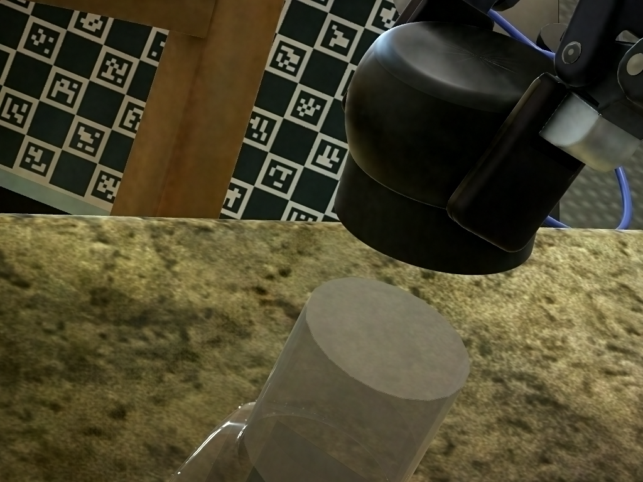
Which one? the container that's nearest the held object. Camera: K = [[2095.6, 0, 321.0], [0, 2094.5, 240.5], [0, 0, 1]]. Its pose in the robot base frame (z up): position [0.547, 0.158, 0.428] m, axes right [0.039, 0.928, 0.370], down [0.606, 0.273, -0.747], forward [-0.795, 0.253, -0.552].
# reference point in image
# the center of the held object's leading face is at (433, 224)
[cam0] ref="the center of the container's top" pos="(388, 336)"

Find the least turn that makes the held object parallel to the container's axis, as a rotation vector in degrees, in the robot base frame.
[-9, 10, 0]
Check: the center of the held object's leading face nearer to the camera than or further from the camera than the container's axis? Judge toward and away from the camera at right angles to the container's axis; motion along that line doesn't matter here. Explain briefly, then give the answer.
Lower end at (433, 224), container at (388, 336)
Gap along the axis ≈ 23.7 mm
Pushed straight on, it lands at (393, 299)
Its miss has a component of 35.9 px further from the camera
Scale that way ≈ 2.38 px/mm
Offset = 35.9 / 2.38 = 15.1 mm
So: further
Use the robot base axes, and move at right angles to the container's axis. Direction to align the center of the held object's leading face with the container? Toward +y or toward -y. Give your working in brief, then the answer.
Move to the right ≈ 3.1 mm, along [0.36, 0.93, 0.00]
Move further from the camera ≈ -15.0 mm, along [-0.93, 0.36, 0.00]
y: 3.1 × 0.93 + -15.0 × 0.36 = -2.5 mm
So: -y
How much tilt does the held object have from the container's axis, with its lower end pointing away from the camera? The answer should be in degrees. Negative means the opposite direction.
-6
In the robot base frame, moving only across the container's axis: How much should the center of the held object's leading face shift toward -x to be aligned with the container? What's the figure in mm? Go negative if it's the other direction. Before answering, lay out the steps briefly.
Move to the right ≈ 3.1 mm, along [0.36, 0.93, 0.00]
Move further from the camera ≈ -15.0 mm, along [-0.93, 0.36, 0.00]
x: 3.1 × 0.36 + -15.0 × -0.93 = 15.1 mm
So: -15.1
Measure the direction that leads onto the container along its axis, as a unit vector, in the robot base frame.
[0.00, 0.00, -1.00]
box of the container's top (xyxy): [306, 277, 469, 400]
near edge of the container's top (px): (363, 384)
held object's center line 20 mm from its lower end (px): (453, 148)
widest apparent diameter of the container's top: 180 px
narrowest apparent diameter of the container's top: 103 px
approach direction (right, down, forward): [-0.37, 0.75, 0.55]
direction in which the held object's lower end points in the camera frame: [-0.21, 0.87, 0.45]
